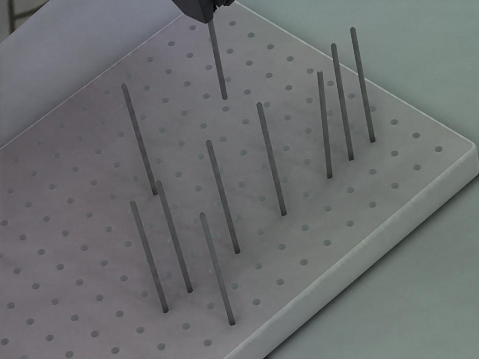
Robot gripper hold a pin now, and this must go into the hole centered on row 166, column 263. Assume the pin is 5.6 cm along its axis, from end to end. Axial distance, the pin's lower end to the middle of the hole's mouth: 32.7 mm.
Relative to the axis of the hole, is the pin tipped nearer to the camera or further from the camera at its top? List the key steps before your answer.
If it were straight, the pin would be seen about 48° from end-on
It's seen about 34° from end-on
Its top leans 48 - 34 = 14° nearer to the camera, so its leading end points further from the camera
So: Nearer

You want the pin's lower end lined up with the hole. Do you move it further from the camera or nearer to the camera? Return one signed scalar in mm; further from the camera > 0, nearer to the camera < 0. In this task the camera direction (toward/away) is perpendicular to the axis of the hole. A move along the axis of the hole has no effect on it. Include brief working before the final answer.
Leading end at [225, 98], hole at [263, 166]
Gap along the axis ≈ 32.7 mm
Pushed straight in, it lands at [243, 173]
Its miss has a component of 2.3 px nearer to the camera
Scale that way ≈ 2.22 px/mm
Offset = 2.3 / 2.22 = 1.0 mm
So: 1.0

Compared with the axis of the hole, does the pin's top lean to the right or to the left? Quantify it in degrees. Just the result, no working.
2° right
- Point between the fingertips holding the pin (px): [209, 3]
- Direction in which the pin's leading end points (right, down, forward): [0.10, 0.51, 0.86]
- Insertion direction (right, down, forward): [0.17, 0.69, 0.70]
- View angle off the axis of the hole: 46°
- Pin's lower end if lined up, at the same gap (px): [246, 91]
